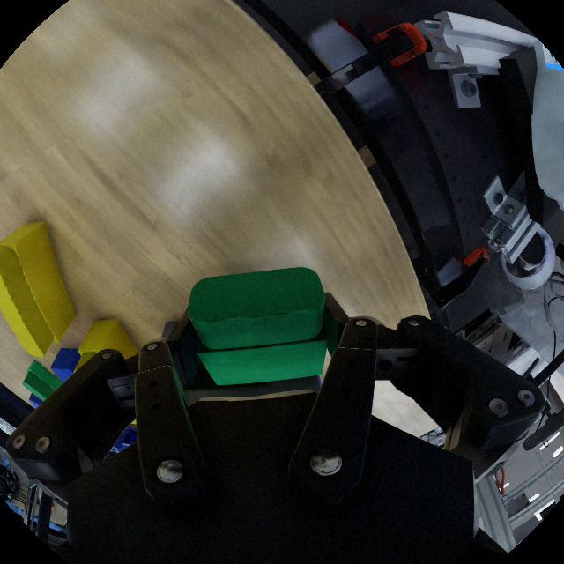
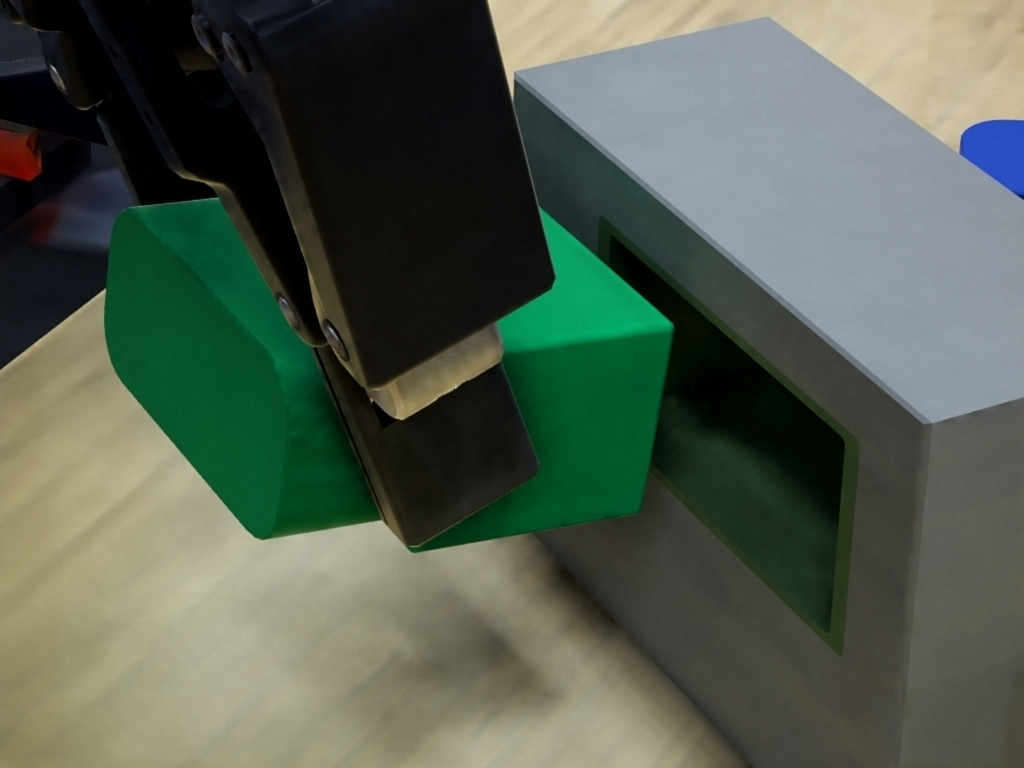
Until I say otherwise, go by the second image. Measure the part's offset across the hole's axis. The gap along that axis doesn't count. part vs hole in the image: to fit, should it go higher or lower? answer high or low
low

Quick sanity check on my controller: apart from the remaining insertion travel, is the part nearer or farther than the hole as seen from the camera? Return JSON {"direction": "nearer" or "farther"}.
{"direction": "farther"}

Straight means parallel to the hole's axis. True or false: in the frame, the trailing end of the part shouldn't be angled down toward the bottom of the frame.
False

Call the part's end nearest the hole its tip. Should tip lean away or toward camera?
toward
